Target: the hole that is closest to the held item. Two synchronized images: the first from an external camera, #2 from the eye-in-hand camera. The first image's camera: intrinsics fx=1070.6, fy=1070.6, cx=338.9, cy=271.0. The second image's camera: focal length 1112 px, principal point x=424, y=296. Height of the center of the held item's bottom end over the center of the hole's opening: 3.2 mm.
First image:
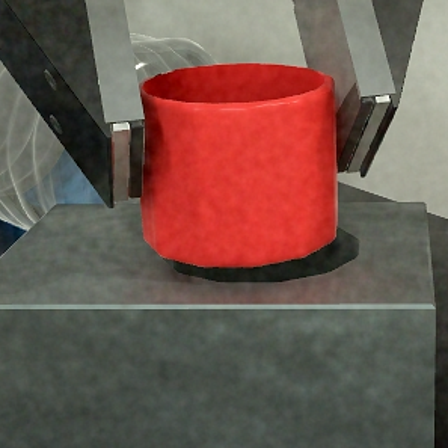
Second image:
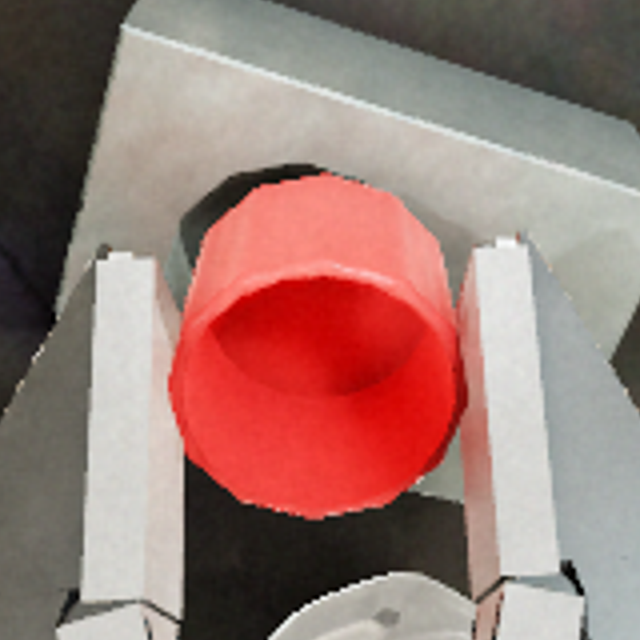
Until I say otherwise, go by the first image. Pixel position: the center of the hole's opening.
x=262, y=248

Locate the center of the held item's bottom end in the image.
x=242, y=234

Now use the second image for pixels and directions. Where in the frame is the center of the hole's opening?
x=295, y=283

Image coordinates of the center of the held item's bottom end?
x=321, y=292

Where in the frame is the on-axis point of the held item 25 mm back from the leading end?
x=321, y=381

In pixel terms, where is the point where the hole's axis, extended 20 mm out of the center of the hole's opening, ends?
x=290, y=357

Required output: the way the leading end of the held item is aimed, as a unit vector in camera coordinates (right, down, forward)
[-0.08, -0.43, 0.90]

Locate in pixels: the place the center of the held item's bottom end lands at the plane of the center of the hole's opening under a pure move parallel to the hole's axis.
x=321, y=281

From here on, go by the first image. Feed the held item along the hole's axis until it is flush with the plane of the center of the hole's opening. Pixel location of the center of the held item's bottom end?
x=243, y=251

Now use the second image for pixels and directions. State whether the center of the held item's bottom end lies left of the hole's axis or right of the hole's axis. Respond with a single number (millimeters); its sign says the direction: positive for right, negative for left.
3.7

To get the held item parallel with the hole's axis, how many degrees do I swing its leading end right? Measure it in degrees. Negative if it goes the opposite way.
1

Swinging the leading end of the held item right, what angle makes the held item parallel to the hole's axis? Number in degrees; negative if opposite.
1

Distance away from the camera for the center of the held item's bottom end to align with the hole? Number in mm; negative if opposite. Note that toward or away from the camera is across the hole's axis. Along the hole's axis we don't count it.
0.5

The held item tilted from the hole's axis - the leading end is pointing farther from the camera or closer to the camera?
farther

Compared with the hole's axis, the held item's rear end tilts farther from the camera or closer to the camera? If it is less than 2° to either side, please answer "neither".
closer
